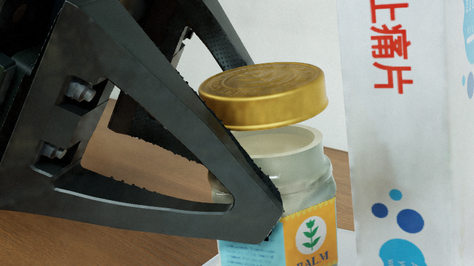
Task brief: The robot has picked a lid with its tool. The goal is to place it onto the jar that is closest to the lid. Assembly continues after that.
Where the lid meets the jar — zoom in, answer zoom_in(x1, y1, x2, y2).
zoom_in(160, 20, 360, 220)
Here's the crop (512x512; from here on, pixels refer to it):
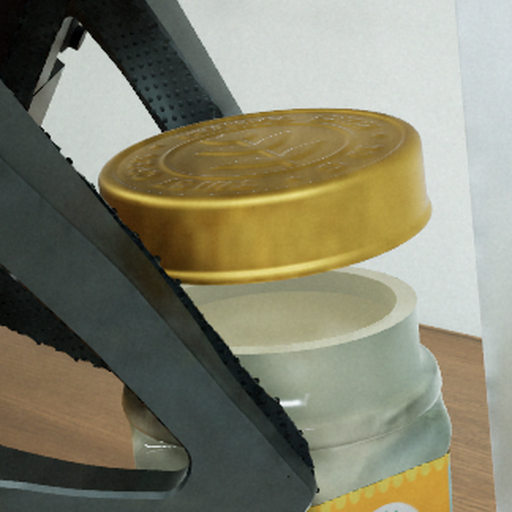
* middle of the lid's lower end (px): x=267, y=229
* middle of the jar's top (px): x=274, y=305
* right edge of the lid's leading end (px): x=432, y=209
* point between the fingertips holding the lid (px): x=335, y=408
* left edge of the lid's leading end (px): x=105, y=250
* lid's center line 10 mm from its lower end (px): x=257, y=151
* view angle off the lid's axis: 72.2 deg
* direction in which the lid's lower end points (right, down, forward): [0.13, 0.93, 0.33]
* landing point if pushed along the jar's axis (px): x=273, y=305

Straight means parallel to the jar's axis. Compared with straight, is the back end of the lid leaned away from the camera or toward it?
Toward the camera

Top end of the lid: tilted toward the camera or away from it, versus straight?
Toward

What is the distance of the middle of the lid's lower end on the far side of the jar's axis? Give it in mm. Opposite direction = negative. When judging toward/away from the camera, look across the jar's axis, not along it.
-0.1

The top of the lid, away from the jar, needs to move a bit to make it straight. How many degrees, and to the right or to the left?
2.8° to the right

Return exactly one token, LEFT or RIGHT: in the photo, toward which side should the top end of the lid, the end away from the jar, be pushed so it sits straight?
RIGHT
